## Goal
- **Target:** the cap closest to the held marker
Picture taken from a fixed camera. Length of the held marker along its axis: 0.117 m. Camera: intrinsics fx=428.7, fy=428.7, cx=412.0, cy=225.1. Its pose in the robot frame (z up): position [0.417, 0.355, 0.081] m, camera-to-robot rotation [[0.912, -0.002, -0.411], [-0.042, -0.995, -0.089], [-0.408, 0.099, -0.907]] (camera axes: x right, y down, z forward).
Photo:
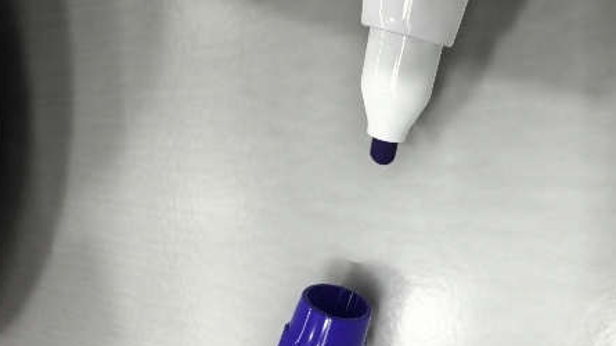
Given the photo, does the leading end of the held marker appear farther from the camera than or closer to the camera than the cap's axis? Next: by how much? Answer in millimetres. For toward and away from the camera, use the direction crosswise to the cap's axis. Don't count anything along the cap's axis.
closer, 1.6 mm

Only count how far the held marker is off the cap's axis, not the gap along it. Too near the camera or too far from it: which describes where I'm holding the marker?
Too near the camera.

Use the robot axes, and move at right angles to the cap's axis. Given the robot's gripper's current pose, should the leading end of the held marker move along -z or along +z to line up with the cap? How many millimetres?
-z, 1.6 mm

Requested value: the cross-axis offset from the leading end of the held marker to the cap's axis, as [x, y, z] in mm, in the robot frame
[-0.3, 0.1, -1.6]

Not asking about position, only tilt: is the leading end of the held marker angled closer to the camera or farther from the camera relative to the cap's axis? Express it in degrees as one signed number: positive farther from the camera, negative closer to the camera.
9

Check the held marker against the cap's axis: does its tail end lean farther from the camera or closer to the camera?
closer

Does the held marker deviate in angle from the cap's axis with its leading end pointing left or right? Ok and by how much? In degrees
right, 6°

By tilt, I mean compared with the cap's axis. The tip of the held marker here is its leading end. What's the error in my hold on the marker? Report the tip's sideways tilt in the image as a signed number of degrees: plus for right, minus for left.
6°

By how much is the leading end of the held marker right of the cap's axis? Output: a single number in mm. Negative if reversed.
-0.4

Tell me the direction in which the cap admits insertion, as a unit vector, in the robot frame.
[-0.40, -0.91, 0.00]

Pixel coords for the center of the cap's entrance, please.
(337, 301)

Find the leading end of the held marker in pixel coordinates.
(381, 163)

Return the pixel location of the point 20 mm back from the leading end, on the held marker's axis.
(405, 46)

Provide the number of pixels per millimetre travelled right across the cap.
5.0

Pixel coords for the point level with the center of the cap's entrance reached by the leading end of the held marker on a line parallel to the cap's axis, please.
(334, 304)
